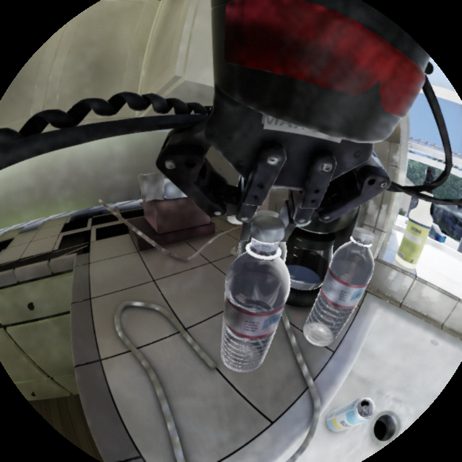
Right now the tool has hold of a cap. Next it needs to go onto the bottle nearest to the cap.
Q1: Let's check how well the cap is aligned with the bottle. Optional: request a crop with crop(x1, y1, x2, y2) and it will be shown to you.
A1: crop(220, 190, 320, 290)
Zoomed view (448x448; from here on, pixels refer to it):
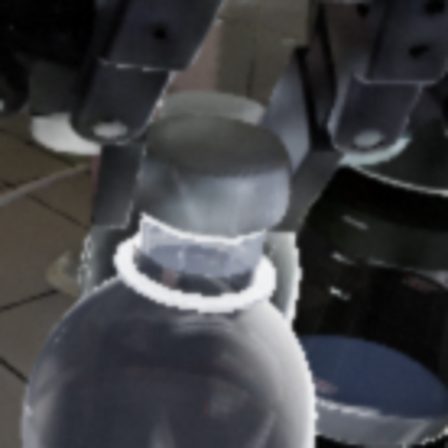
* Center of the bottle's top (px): [204, 215]
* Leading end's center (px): [207, 197]
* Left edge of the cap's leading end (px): [128, 185]
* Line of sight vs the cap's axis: 62°
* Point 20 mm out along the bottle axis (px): [218, 115]
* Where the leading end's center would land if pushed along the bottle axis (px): [204, 216]

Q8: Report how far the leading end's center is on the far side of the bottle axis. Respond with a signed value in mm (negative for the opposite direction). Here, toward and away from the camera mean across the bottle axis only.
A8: -0.6

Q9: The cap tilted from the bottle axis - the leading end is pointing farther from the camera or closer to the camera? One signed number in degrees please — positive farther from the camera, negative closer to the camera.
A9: 6

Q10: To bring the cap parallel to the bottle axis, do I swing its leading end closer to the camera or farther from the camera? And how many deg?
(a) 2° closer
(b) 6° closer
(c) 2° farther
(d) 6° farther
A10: b

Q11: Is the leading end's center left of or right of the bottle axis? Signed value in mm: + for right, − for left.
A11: 0.1
